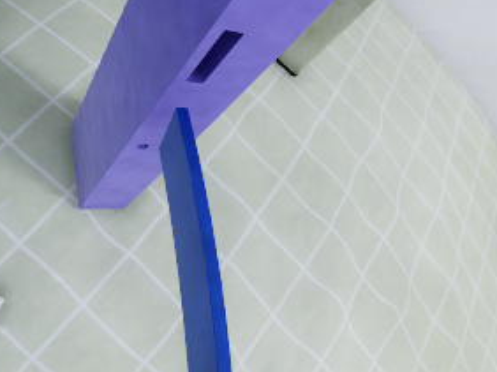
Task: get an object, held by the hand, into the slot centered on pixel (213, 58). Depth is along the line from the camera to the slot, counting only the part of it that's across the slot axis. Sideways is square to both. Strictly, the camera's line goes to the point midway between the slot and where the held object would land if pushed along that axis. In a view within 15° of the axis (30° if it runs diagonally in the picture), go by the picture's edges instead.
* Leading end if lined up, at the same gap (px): [220, 82]
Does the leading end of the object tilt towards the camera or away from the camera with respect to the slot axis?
Away
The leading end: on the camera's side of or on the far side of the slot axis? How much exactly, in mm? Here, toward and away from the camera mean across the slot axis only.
Far side, 24 mm
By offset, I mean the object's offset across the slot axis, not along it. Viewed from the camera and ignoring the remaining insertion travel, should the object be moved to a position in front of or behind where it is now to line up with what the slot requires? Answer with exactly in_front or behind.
in_front
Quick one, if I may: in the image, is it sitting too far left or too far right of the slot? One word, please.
left
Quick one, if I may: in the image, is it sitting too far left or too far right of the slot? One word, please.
left
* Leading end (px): [172, 128]
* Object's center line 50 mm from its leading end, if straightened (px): [195, 281]
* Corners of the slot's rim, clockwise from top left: [224, 29], [244, 33], [202, 83], [185, 81]
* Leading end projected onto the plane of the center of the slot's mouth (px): [168, 107]
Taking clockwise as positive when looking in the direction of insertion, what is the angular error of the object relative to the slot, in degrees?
-8°
